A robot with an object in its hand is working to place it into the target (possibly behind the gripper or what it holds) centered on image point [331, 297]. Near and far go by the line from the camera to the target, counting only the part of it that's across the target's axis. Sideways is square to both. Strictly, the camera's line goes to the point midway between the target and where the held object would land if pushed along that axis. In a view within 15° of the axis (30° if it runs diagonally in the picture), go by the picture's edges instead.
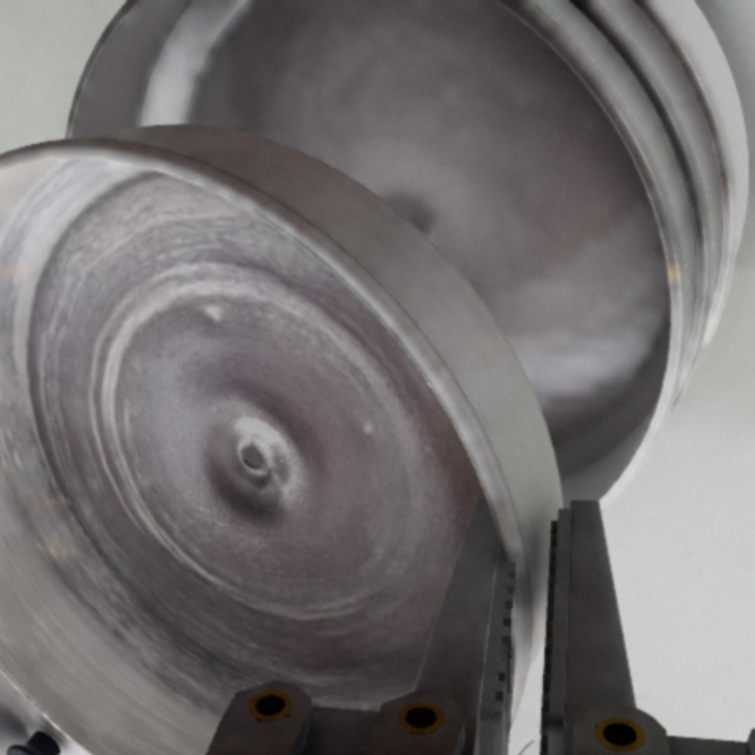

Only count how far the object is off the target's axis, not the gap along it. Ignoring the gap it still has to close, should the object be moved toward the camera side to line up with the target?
Yes
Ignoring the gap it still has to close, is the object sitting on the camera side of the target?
No
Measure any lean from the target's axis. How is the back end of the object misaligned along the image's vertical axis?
Tilted up
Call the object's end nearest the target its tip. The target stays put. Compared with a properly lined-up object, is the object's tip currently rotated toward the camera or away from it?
The tip is rotated 4° away from the camera.
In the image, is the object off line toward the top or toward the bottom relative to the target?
Toward the bottom
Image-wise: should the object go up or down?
Up
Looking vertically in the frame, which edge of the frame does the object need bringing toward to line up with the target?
The top edge
